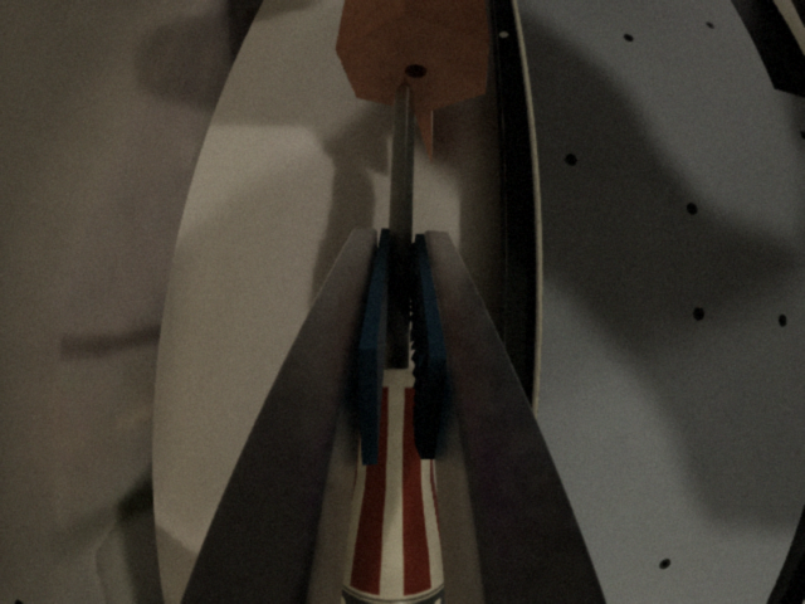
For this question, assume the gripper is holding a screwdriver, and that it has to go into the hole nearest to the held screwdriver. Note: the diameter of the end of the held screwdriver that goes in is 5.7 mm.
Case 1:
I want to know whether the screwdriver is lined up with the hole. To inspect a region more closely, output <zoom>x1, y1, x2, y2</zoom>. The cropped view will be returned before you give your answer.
<zoom>350, 50, 490, 190</zoom>
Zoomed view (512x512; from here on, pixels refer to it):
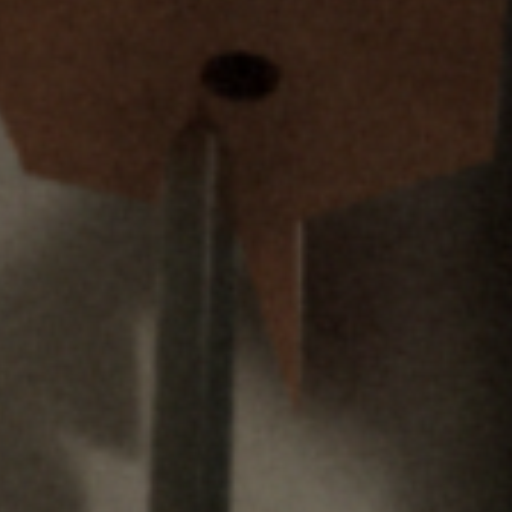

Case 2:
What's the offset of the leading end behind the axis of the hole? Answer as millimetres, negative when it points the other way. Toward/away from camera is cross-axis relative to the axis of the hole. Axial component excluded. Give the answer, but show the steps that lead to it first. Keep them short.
Leading end at [202, 90], hole at [239, 77]
Gap along the axis ≈ 3.2 mm
Pushed straight in, it lands at [204, 60]
Its miss has a component of 15.4 px toward the viewer
Scale that way ≈ 7.78 px/mm
Offset = 15.4 / 7.78 = 2.0 mm
Answer: -2.0

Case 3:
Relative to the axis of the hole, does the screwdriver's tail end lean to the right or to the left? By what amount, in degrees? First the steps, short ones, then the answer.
Leading end at [202, 90]
30 mm back along its center line: [189, 426]
If it were straight, that would be at [186, 427]
The difference has a component of 3.1 px to the right
At about 14.56 px/mm, that's 3.1 / 14.56 = 0.2 mm
Its tail end leans asin(0.2 / 30) = 0° that way
Answer: 0 deg
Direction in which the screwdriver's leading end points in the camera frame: [0.03, -0.99, 0.10]
